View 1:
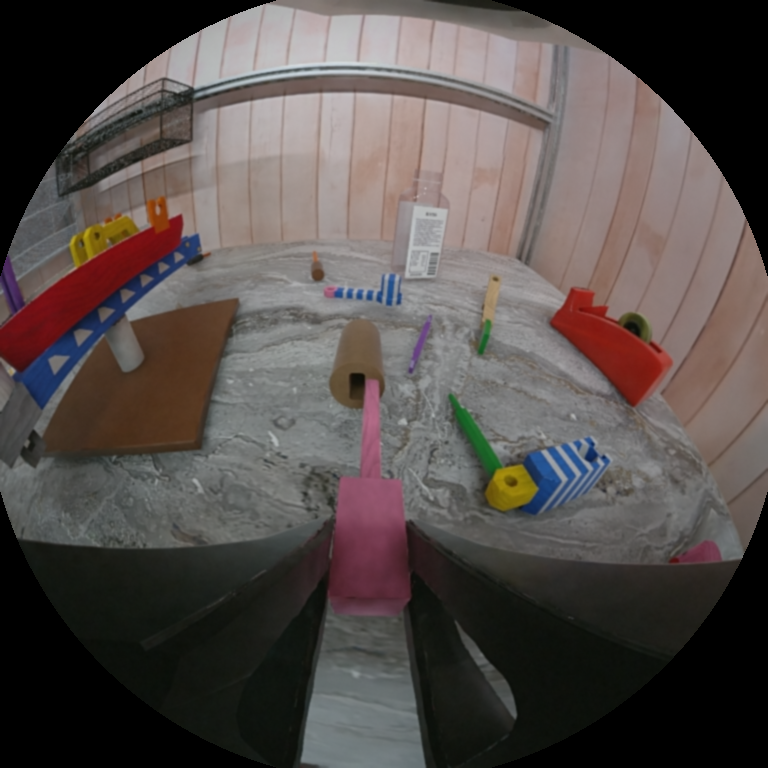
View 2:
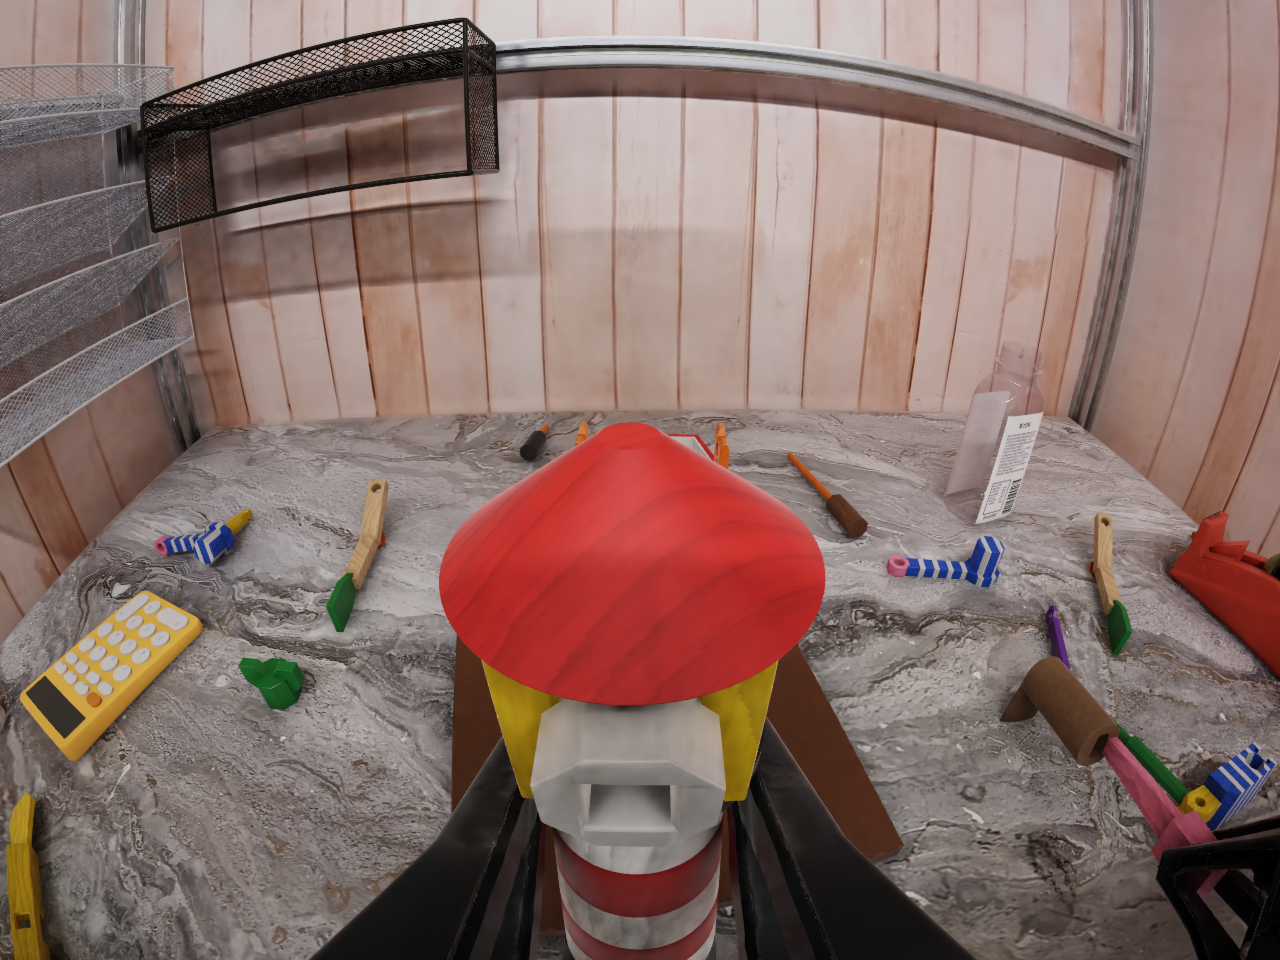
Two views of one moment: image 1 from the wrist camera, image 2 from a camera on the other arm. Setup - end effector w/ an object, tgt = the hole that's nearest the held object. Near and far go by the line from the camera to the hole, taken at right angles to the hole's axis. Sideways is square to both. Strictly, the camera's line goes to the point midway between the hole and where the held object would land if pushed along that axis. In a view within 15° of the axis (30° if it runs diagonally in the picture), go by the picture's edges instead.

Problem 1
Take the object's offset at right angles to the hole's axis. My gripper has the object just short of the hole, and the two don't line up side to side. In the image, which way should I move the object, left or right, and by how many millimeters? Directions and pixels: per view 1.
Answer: Left, 6.7 mm

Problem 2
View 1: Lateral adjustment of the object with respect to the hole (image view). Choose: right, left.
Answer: Left

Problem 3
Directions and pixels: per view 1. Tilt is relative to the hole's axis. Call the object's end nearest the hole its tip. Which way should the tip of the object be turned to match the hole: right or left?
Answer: Left

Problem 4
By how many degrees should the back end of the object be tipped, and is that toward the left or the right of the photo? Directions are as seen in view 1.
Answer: 2°, toward the right.

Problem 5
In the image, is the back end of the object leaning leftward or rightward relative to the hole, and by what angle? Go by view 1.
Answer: Leftward, 2°
